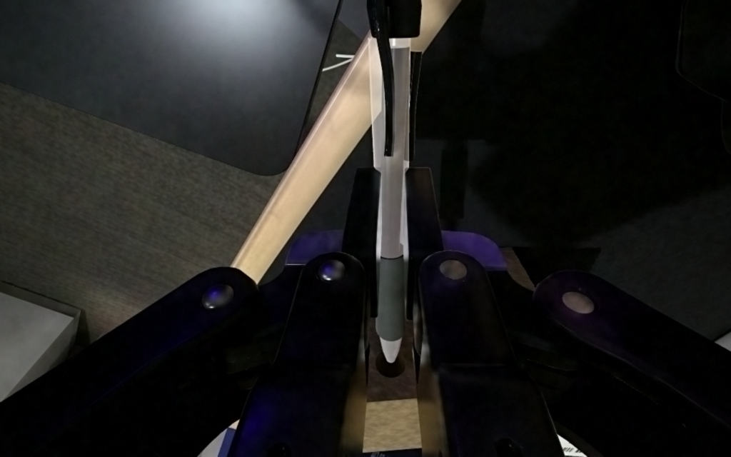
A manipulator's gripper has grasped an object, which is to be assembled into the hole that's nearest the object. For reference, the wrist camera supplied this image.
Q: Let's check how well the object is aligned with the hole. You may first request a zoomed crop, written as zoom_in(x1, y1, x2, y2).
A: zoom_in(340, 300, 440, 400)
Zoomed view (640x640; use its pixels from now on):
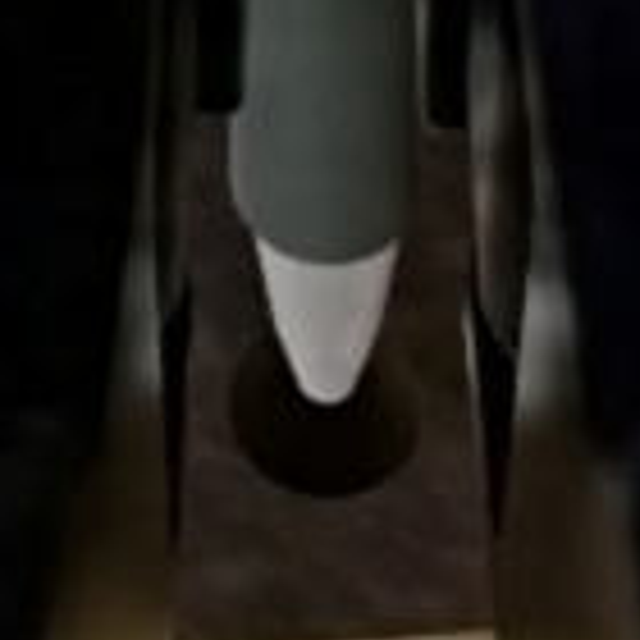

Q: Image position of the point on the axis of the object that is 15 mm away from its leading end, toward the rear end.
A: (327, 219)

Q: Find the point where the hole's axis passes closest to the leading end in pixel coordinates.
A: (326, 383)

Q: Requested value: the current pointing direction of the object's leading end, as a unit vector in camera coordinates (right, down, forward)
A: [0.04, 0.84, 0.54]

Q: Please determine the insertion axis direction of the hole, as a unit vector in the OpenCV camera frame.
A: [0.04, 0.78, 0.63]

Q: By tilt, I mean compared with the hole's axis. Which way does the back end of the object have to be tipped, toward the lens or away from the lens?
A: Toward the lens

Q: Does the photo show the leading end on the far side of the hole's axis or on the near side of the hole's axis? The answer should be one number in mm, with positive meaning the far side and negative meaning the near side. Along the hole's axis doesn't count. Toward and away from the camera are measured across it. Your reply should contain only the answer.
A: +0.3

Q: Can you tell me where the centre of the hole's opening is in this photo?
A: (325, 403)

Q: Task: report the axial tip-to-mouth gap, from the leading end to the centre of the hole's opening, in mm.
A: 2.4

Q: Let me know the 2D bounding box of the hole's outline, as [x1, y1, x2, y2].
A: [227, 314, 425, 498]

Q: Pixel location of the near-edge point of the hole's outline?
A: (324, 498)

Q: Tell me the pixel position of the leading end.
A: (326, 378)

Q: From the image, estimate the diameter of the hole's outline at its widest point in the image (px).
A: 198

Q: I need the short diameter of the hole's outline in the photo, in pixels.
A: 182

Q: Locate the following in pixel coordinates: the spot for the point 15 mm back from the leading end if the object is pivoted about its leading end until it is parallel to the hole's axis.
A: (328, 243)

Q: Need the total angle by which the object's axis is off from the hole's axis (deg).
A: 6.6
